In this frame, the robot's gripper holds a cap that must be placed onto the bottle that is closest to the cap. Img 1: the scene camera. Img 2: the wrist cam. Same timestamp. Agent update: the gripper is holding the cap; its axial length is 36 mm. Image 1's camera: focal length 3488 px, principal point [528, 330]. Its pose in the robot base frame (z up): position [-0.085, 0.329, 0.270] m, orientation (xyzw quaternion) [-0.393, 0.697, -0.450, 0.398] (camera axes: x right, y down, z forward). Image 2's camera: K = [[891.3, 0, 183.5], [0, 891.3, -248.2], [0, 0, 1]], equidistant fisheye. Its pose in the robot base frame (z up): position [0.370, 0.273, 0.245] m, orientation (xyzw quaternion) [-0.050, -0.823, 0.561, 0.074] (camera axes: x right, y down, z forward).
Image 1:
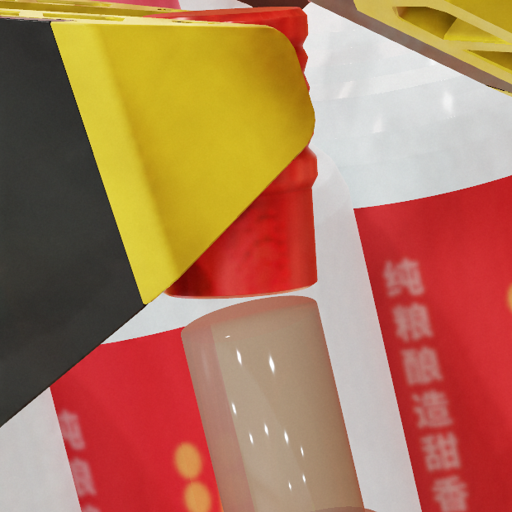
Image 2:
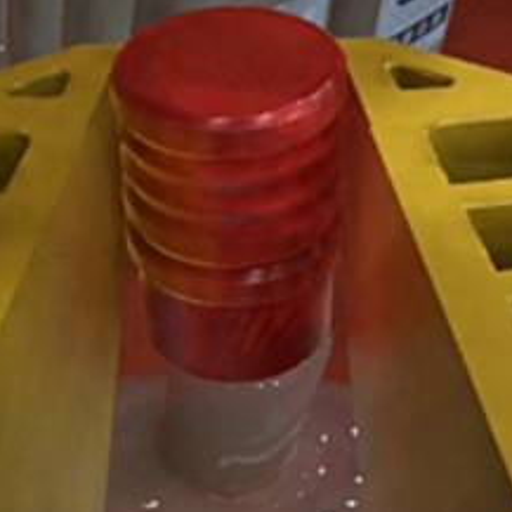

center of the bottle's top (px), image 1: [249, 319]
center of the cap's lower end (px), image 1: [239, 289]
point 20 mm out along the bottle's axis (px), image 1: [214, 174]
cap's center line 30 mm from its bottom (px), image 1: [224, 61]
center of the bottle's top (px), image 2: [254, 333]
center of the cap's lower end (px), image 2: [238, 318]
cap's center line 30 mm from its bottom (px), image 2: [230, 112]
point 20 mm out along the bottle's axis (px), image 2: [277, 234]
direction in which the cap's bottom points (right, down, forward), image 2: [0.05, 0.98, 0.19]
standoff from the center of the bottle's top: 3.6 mm
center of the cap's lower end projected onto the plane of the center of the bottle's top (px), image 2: [234, 334]
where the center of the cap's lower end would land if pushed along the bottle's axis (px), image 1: [245, 315]
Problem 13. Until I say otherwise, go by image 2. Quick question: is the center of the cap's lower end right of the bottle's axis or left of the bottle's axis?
left
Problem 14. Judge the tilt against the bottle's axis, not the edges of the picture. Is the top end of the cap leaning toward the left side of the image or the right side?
Left side
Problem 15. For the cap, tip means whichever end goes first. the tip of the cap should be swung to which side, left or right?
left
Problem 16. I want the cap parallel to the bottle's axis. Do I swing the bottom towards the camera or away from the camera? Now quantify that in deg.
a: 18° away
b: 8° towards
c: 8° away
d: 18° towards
c
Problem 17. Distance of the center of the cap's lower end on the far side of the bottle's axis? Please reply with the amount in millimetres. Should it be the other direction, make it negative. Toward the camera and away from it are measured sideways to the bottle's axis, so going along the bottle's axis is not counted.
-0.7
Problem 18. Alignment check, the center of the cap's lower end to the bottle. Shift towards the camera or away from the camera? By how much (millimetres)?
away, 0.7 mm
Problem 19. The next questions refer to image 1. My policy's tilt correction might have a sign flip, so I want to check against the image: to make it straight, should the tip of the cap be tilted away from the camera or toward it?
The tip should be tilted away from the camera.
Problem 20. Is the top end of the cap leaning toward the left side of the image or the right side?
Right side
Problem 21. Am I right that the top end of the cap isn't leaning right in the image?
No
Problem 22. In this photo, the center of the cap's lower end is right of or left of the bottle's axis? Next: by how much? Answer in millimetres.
left, 0.4 mm
